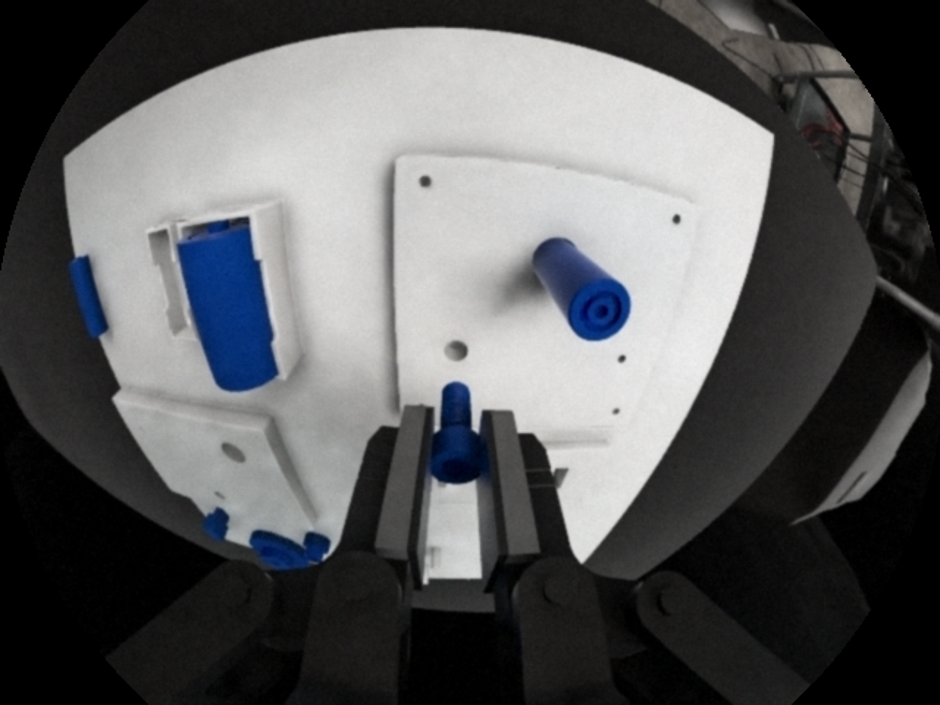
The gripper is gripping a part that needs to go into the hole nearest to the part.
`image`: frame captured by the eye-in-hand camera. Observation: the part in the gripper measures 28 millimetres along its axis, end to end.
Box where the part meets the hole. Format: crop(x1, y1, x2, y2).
crop(340, 280, 530, 470)
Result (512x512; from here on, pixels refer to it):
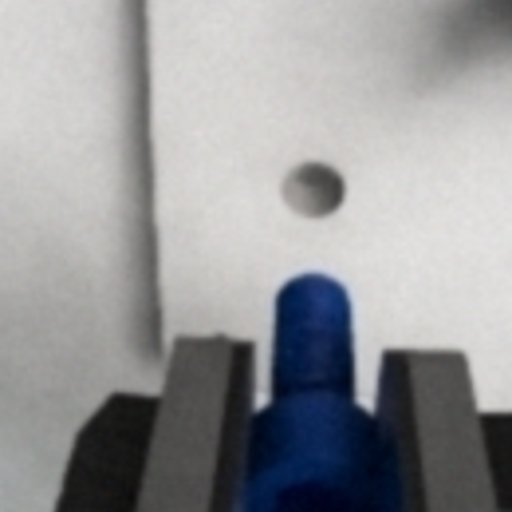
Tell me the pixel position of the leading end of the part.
(313, 303)
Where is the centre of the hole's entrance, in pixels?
(312, 191)
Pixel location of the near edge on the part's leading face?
(313, 273)
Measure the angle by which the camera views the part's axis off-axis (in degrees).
38 degrees
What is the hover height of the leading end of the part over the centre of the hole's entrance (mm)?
31 mm
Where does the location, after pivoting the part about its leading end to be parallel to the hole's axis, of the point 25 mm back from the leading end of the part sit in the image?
(311, 482)
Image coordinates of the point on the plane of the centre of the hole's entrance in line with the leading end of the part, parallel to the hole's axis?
(315, 160)
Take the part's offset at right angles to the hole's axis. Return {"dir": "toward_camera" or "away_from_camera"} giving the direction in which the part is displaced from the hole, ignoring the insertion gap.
{"dir": "toward_camera"}
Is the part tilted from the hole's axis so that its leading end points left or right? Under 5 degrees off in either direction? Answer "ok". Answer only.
ok
